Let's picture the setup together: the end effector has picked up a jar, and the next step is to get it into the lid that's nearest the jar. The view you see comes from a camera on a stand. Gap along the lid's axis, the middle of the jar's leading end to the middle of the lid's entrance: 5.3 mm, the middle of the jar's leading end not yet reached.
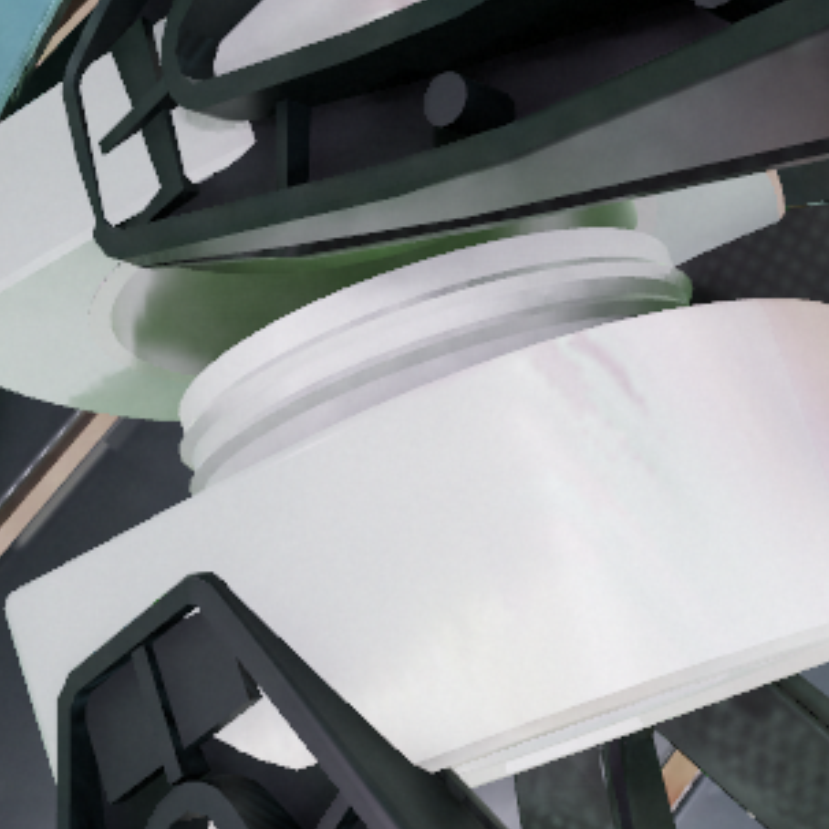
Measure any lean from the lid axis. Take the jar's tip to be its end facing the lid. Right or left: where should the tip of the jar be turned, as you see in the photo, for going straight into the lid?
right

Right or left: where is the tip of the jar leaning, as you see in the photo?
left

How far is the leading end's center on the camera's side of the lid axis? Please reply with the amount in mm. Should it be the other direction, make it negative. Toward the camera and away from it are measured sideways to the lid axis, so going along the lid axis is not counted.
0.6

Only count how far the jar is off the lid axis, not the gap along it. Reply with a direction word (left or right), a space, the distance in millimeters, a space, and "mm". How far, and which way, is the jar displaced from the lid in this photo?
right 2.4 mm

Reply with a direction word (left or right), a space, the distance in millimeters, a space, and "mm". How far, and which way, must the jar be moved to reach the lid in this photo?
left 2.4 mm

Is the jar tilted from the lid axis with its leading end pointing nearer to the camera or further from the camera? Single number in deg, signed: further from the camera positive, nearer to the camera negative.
-3

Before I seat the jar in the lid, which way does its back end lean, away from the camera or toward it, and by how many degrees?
Away from the camera, by 3 degrees.

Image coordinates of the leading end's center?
(427, 343)

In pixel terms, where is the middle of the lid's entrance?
(378, 284)

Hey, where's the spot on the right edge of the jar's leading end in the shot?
(668, 264)

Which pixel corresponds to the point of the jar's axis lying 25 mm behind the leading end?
(546, 694)

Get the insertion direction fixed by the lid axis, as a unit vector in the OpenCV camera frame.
[-0.21, -0.90, 0.37]

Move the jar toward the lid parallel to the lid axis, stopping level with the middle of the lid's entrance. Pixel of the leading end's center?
(411, 274)

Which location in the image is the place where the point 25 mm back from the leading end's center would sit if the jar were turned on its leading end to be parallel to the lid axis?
(510, 702)

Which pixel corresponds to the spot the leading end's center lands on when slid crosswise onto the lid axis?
(394, 353)
